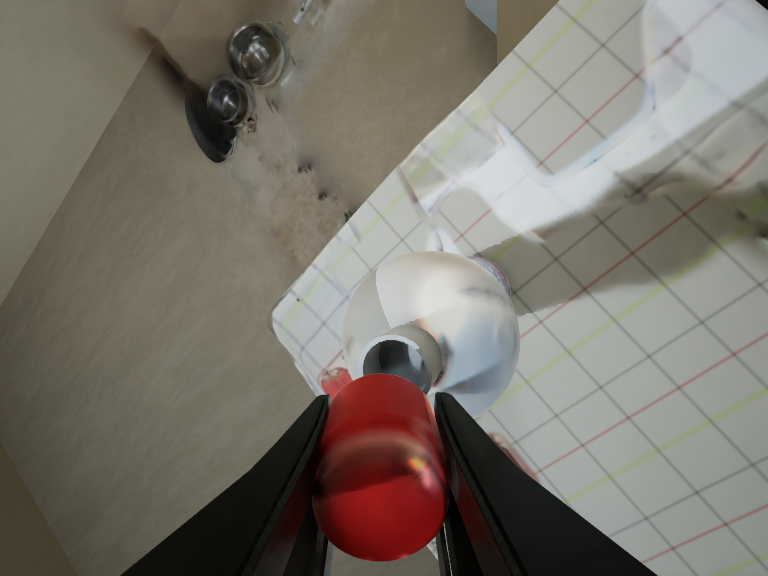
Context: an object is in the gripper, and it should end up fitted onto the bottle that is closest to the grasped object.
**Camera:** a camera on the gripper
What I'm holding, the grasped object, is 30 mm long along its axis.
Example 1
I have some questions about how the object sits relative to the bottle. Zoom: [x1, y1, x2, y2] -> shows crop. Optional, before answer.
[270, 310, 520, 560]
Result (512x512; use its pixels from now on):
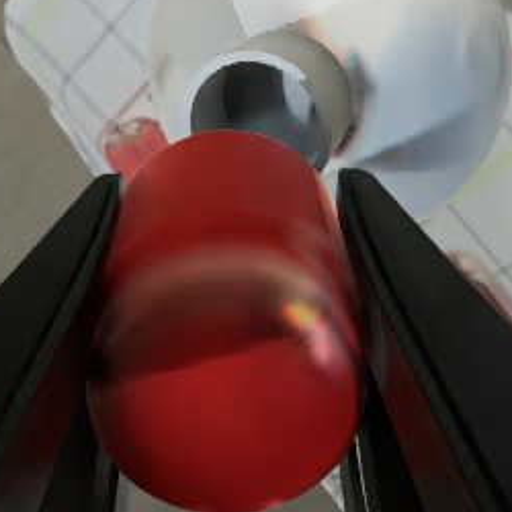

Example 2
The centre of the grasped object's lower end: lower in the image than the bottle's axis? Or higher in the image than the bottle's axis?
Lower

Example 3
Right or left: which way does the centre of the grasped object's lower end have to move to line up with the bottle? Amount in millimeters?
0.3 mm left

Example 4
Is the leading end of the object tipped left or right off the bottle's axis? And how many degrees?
19.6 deg left

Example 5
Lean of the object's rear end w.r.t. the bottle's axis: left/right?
Right

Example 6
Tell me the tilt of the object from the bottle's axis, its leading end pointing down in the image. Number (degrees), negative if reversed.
-3.9
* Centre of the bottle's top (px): [253, 127]
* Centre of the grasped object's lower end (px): [227, 229]
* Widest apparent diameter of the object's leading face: 219 px
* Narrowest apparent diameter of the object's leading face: 202 px
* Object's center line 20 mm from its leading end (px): [227, 332]
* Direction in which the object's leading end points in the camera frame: [-0.01, -0.16, 0.99]
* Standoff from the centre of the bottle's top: 11.7 mm
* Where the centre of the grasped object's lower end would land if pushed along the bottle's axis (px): [255, 194]
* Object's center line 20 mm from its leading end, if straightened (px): [162, 313]
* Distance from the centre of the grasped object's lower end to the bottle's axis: 9.7 mm
